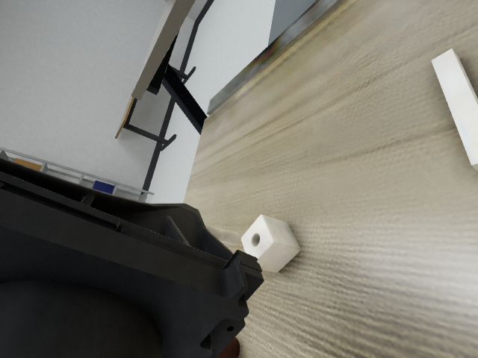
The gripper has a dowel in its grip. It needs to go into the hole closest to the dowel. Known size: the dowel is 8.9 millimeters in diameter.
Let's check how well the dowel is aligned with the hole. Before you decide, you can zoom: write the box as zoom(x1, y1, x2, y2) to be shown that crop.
zoom(210, 190, 310, 290)
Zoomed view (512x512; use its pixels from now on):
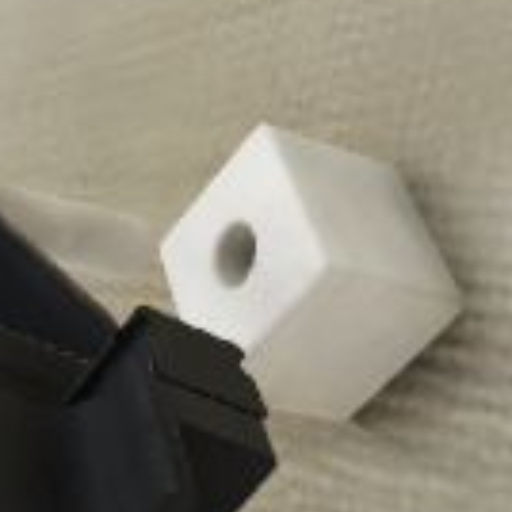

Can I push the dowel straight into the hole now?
Not yet. Tilt the dowel's tail end 11° away from the camera, pivoting on its leading end. Move the dowel 2.9 mm up in the image and 2.6 mm towards the camera. Then push it straight in.
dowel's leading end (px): (132, 248)
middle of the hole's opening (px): (231, 253)
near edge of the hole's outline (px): (252, 259)
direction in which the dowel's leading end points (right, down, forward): [0.70, 0.32, 0.64]
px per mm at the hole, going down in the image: 6.9
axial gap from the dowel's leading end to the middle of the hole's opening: 15.5 mm
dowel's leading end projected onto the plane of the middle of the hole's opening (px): (217, 270)
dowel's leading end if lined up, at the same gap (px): (146, 231)
